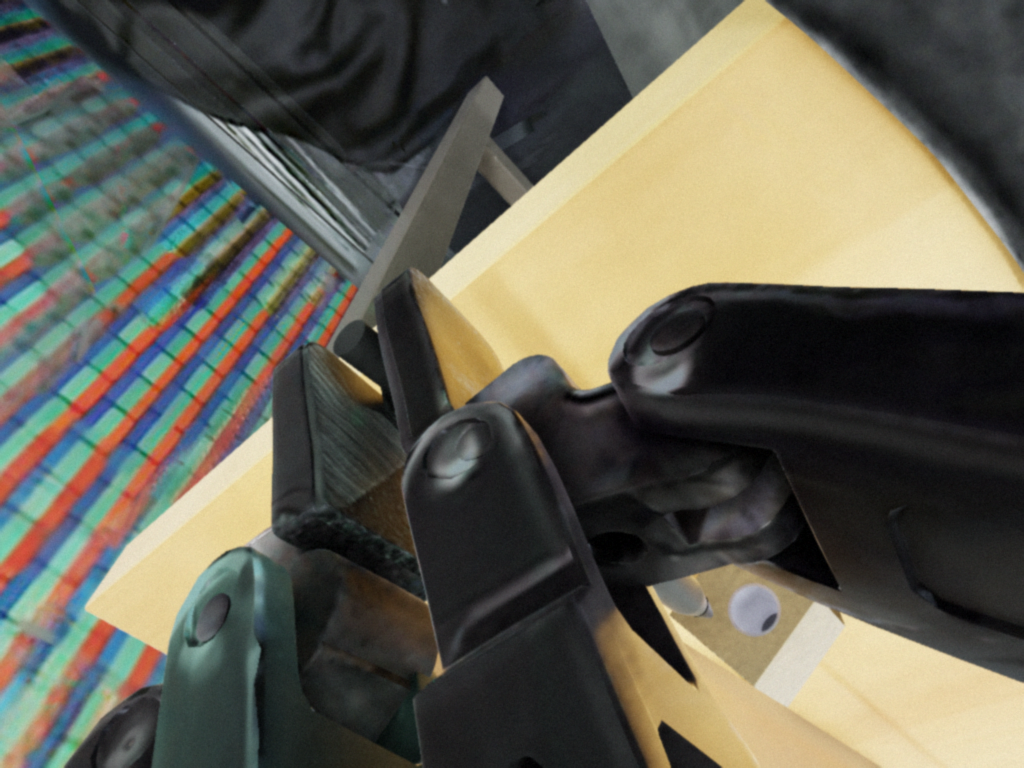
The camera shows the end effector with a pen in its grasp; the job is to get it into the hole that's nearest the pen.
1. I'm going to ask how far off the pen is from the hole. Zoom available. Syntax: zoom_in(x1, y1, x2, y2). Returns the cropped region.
zoom_in(630, 510, 810, 690)
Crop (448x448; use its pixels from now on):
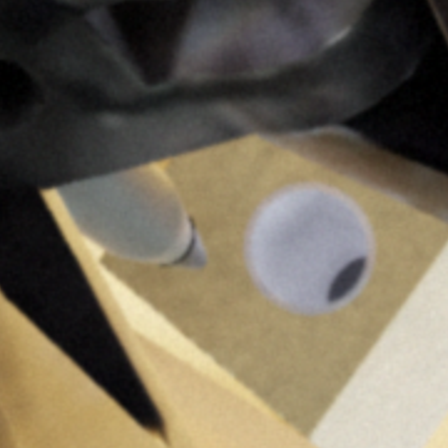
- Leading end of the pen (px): (197, 259)
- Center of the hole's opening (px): (308, 247)
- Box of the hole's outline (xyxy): [250, 189, 367, 307]
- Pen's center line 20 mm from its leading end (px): (127, 205)
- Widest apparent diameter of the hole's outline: 119 px
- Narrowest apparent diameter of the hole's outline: 115 px
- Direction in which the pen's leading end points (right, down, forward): [0.56, 0.50, 0.66]
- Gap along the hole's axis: 21 mm
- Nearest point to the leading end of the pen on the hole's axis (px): (247, 195)
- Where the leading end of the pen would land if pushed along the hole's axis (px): (262, 306)
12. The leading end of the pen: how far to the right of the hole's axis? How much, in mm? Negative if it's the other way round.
-7
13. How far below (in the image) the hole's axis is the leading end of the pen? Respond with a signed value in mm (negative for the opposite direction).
6
